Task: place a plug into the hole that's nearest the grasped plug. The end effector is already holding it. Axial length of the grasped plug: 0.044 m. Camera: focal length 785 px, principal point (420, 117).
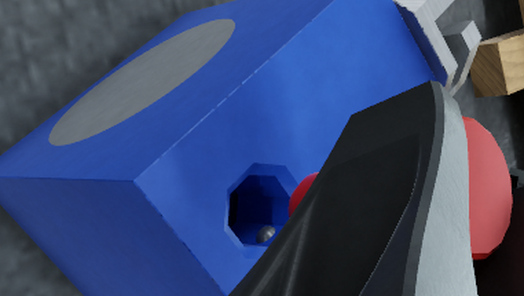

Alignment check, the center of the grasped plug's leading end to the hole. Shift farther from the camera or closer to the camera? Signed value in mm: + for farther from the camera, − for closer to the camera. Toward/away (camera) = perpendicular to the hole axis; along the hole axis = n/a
2

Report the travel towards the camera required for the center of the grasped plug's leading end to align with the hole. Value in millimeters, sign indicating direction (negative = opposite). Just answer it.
-2

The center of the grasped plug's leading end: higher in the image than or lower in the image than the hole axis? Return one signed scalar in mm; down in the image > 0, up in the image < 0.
0

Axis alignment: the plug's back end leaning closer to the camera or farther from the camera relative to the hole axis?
Farther

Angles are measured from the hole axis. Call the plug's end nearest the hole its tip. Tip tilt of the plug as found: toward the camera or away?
As found, the tip is tilted 5° toward the camera.

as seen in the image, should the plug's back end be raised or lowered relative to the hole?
it should be lowered.
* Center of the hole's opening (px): (266, 211)
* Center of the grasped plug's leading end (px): (308, 211)
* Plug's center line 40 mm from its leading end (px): (457, 188)
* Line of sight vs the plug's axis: 43°
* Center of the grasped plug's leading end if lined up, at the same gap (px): (317, 214)
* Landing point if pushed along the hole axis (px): (258, 209)
